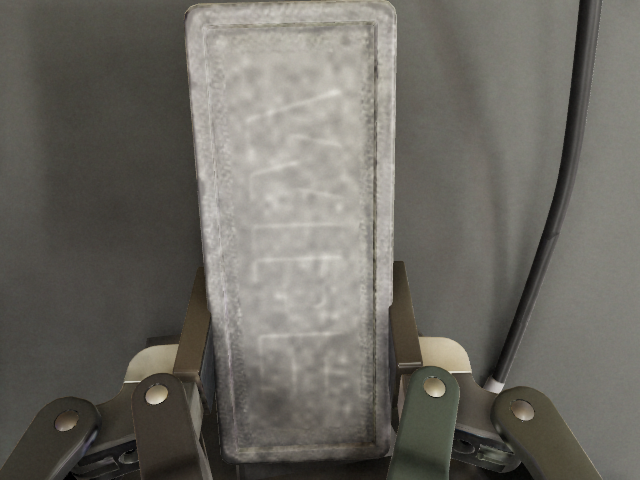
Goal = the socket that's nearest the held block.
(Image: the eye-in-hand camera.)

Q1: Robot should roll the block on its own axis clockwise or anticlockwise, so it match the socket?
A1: anticlockwise
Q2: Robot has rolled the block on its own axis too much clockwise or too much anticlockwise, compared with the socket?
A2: clockwise
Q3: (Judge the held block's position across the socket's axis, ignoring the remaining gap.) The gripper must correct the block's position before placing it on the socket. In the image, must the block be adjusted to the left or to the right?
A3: To the right
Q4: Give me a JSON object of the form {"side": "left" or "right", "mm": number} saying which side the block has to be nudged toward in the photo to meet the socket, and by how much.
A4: {"side": "right", "mm": 2.4}
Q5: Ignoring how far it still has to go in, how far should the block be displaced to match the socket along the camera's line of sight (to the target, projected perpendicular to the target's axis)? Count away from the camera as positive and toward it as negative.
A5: +1.6 mm
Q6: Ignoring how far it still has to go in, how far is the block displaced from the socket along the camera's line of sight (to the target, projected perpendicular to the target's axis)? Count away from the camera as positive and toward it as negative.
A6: -1.6 mm
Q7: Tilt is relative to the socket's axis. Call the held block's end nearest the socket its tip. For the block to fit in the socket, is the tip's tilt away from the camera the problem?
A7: No
